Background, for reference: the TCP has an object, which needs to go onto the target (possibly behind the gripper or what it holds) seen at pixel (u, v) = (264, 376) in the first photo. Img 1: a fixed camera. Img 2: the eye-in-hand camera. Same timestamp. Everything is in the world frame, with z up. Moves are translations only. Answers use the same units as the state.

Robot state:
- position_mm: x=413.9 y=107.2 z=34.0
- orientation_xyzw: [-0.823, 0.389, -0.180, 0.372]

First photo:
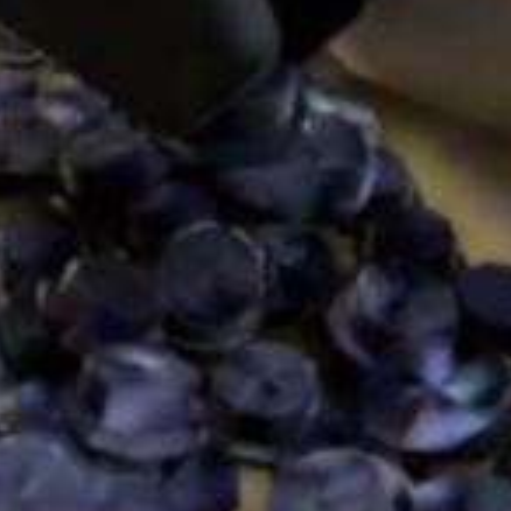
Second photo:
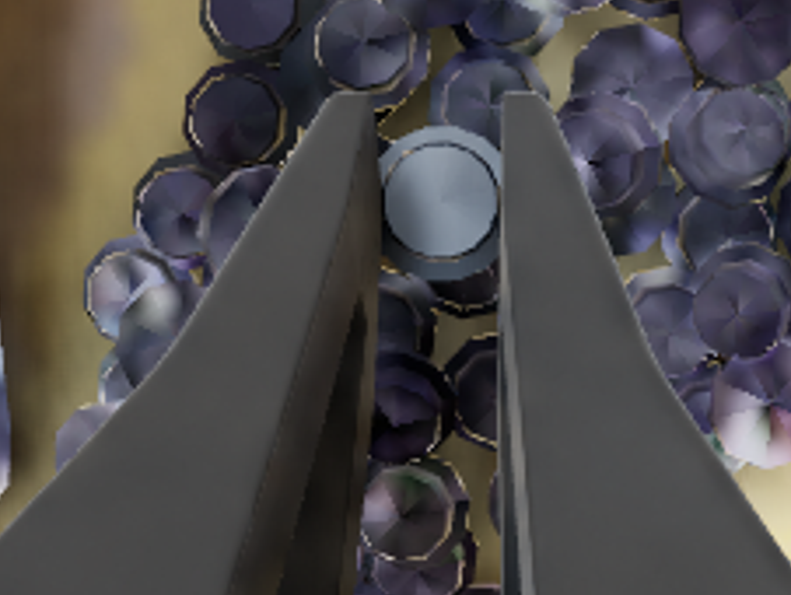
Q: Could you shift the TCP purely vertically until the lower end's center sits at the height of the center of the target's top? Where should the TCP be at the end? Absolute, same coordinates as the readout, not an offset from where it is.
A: x=413.9 y=107.2 z=12.1
